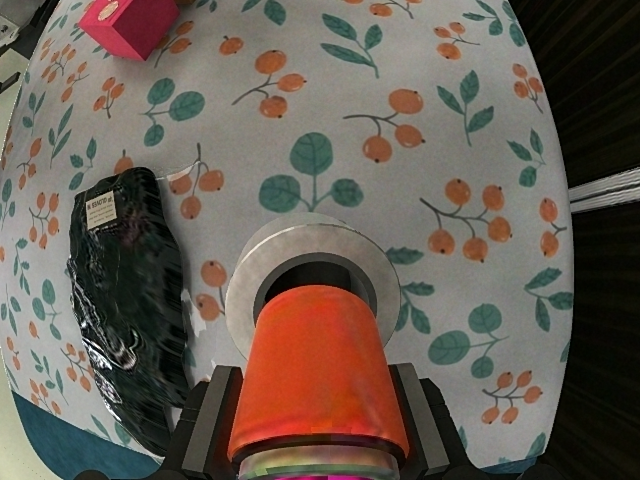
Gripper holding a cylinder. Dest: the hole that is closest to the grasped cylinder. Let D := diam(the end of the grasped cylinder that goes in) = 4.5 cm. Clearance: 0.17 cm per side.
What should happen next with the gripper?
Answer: Swing the cylinder's rear end 11° right and 11° closer to the camera, pivoting on its leading end. Move the cylinder 3 mm right and 4 mm farther from the camera. Then push it straight in.
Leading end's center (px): (316, 333)
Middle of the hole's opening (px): (317, 314)
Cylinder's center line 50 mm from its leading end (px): (320, 465)
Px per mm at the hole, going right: 2.3
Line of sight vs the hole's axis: 28°
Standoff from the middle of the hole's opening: 21 mm
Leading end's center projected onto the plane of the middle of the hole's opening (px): (309, 309)
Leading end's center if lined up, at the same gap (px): (325, 339)
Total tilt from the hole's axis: 16°
